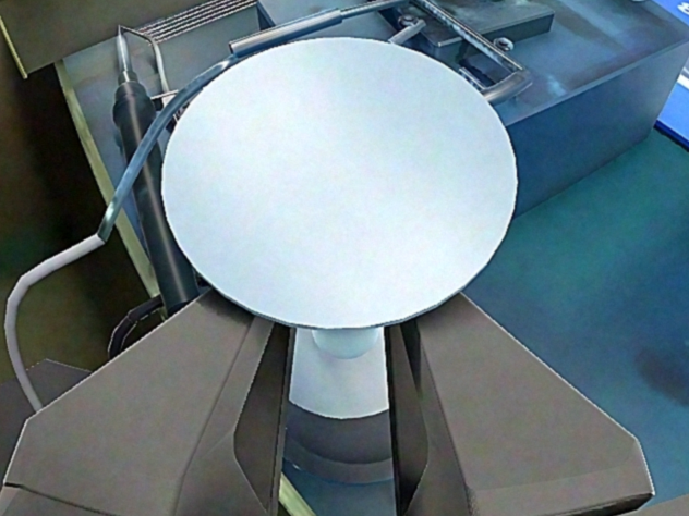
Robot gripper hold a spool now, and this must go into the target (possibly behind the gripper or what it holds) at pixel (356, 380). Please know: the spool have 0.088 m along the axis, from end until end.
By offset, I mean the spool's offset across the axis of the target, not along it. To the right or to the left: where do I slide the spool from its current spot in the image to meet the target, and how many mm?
To the right, 4.5 mm
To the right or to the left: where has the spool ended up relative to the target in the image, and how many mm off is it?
To the left, 4.5 mm
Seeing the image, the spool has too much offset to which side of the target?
The left
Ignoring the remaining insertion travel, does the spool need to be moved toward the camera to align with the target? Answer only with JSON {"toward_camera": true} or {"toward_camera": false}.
{"toward_camera": true}
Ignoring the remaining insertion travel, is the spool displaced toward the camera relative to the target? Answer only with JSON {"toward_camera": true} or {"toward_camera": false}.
{"toward_camera": false}
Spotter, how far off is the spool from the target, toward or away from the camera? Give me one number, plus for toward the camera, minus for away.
-6.0 mm
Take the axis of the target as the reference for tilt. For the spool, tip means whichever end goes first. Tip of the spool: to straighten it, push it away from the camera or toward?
Toward
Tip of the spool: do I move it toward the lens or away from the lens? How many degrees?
Toward the lens, 4.6°
